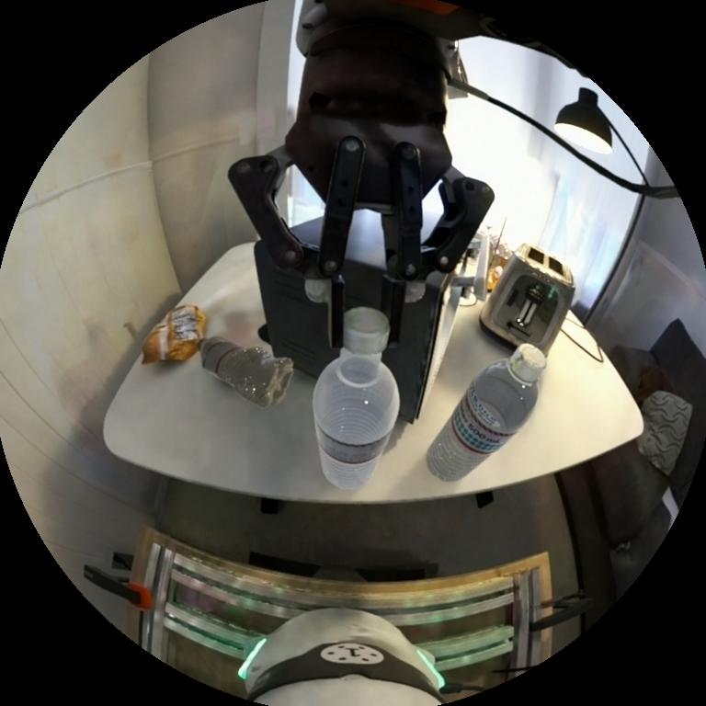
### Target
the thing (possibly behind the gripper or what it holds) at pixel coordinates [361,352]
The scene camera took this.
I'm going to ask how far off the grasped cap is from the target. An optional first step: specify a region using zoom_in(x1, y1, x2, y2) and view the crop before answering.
zoom_in(310, 300, 410, 400)
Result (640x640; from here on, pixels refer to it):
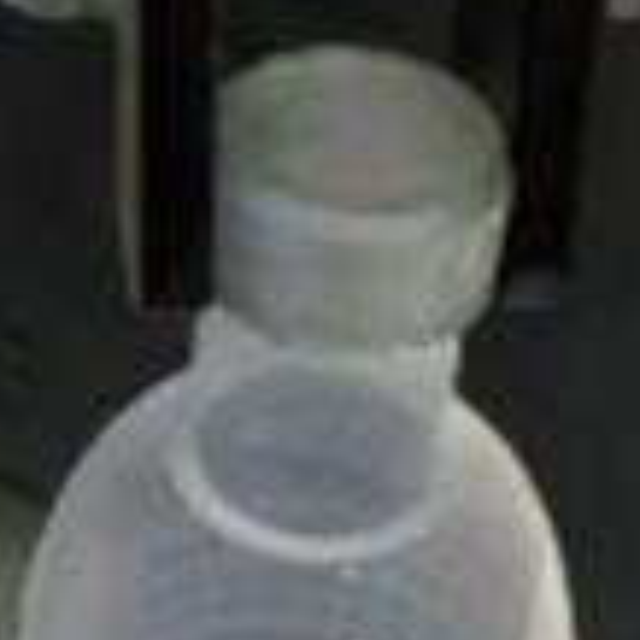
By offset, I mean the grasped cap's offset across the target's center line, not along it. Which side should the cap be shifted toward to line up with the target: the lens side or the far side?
the lens side
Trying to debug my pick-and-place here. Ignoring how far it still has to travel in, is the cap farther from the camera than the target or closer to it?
Farther
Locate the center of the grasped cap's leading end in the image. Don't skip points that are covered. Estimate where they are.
[344, 253]
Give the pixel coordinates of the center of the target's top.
[327, 335]
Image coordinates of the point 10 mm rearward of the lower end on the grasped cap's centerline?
[354, 165]
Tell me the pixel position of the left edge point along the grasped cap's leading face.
[194, 236]
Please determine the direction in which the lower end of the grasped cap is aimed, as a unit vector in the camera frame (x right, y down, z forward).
[-0.06, 0.72, 0.69]
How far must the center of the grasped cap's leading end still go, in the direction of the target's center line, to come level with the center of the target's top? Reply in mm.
6.7 mm
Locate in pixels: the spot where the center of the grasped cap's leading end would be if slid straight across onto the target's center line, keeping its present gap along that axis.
[333, 280]
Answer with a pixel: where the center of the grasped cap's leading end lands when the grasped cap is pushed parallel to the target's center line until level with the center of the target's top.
[338, 308]
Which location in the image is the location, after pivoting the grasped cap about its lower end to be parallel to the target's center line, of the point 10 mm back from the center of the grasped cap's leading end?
[354, 166]
